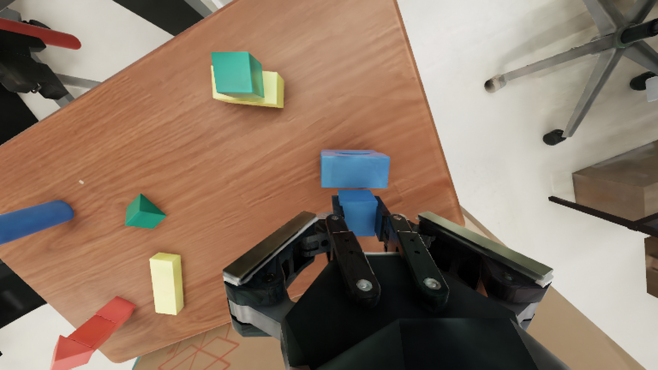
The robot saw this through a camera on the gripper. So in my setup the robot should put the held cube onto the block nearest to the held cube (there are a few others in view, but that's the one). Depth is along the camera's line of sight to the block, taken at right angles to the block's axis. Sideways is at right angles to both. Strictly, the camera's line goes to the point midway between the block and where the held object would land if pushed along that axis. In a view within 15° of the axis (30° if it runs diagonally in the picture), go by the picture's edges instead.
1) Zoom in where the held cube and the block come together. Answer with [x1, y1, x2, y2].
[280, 120, 440, 280]
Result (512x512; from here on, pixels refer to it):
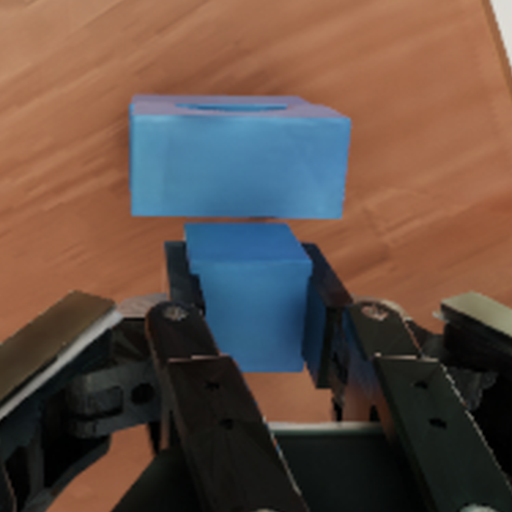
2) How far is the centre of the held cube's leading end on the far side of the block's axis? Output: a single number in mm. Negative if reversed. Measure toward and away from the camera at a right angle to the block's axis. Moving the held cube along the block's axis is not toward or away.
27
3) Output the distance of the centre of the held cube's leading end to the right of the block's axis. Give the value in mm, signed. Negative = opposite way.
-12
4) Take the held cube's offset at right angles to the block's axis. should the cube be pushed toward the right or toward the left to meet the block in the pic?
toward the right
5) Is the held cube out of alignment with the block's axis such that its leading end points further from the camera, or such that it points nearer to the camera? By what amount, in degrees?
2° nearer
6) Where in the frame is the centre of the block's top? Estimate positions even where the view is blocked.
[238, 168]
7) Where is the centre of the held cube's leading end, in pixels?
[232, 271]
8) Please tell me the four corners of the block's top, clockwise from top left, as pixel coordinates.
[130, 114], [353, 117], [342, 220], [130, 216]
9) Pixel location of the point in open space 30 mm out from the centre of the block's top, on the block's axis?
[253, 196]
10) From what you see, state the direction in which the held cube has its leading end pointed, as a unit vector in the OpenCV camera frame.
[-0.03, -0.31, 0.95]
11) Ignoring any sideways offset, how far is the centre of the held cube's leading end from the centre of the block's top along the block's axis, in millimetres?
Hard to tell from nearly end-on: about 0 to 13 mm. A side view would settle it.
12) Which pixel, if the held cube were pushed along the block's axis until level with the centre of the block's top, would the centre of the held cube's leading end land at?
[231, 265]
